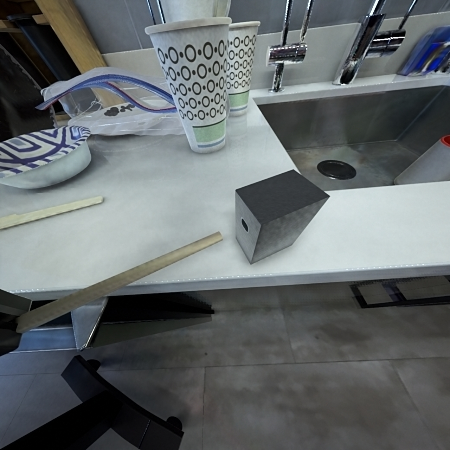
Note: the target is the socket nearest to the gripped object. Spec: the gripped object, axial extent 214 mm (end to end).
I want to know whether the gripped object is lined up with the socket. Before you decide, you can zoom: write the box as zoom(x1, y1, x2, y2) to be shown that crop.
zoom(180, 180, 280, 280)
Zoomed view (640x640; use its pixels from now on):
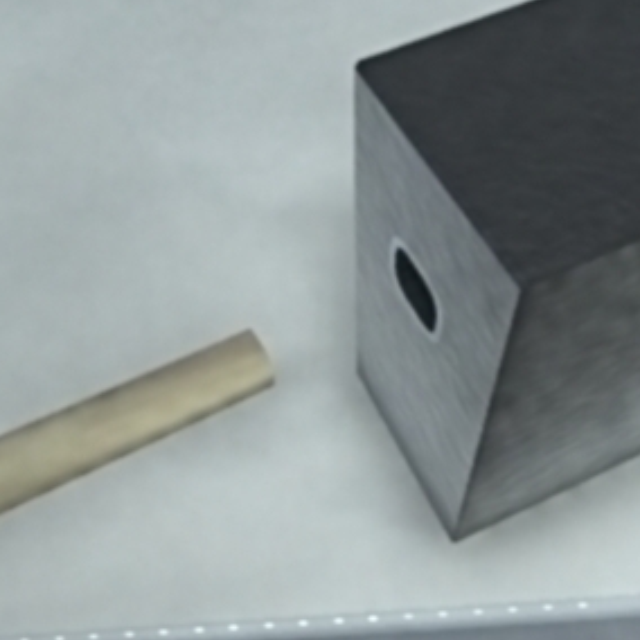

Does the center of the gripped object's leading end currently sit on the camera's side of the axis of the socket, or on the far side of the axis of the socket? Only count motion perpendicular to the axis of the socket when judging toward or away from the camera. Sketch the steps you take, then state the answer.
Leading end at [261, 357], socket at [415, 289]
Gap along the axis ≈ 16.5 mm
Pushed straight in, it lands at [422, 290]
Its miss has a component of 6.4 px towards the camera
Scale that way ≈ 3.34 px/mm
Offset = 6.4 / 3.34 = 1.9 mm
Answer: Camera's side

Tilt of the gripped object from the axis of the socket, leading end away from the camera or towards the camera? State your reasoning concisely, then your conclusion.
If it were straight, the gripped object would be seen about 83° from end-on
It's seen about 75° from end-on
Its rear end leans 83 - 75 = 8° towards the camera, so its leading end points away from the camera
Answer: Away

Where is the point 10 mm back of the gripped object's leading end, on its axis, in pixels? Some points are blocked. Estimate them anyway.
[158, 401]

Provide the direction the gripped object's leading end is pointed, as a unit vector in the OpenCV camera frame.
[0.88, -0.36, 0.32]

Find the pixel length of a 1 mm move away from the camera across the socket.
3.3
